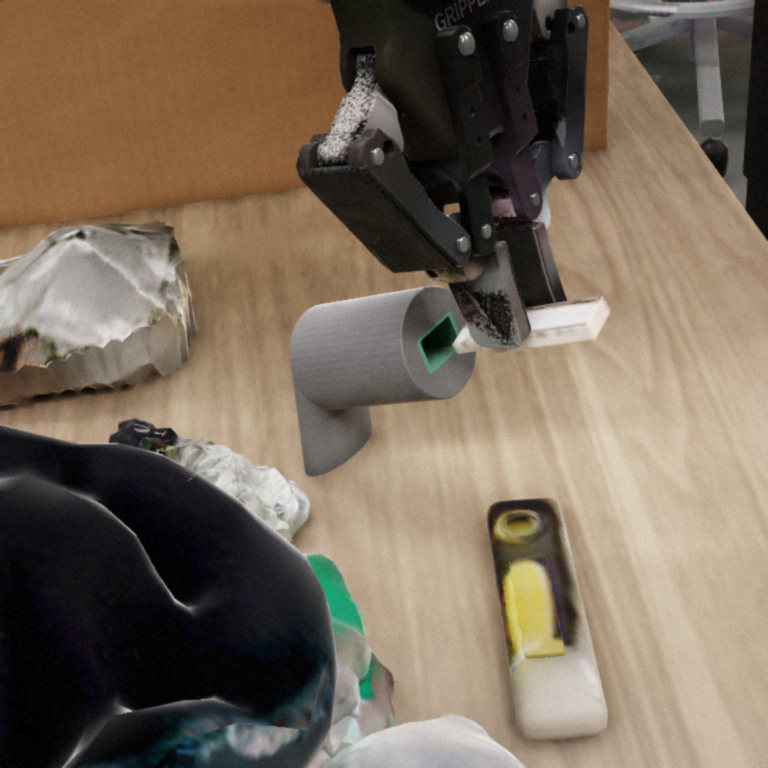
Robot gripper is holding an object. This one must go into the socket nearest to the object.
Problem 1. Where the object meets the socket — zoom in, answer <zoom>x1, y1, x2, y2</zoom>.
<zoom>430, 260, 630, 460</zoom>
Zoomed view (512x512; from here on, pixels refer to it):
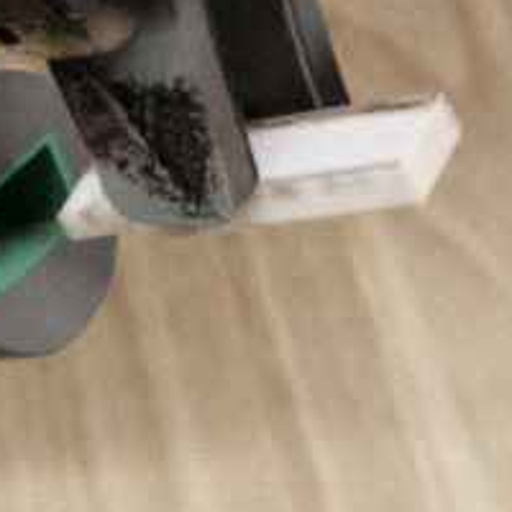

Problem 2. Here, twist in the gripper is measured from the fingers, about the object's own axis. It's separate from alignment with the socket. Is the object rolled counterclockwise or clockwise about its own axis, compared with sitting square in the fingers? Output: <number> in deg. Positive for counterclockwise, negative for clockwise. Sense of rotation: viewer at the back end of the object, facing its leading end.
12

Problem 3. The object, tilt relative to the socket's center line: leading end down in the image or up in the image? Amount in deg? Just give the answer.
1° down

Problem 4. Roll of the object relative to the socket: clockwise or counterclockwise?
Counterclockwise

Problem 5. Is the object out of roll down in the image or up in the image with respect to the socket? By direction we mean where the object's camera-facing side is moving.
Down

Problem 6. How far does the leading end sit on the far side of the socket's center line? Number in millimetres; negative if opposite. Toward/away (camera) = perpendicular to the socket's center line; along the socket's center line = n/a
3
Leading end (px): (80, 201)
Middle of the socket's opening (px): (25, 210)
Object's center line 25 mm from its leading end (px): (224, 180)
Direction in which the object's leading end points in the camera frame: [-0.73, 0.09, 0.68]
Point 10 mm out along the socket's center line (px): (81, 203)
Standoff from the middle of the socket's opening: 8 mm
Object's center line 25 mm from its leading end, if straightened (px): (224, 183)
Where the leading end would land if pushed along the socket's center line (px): (39, 207)
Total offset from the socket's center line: 3 mm
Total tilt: 1°
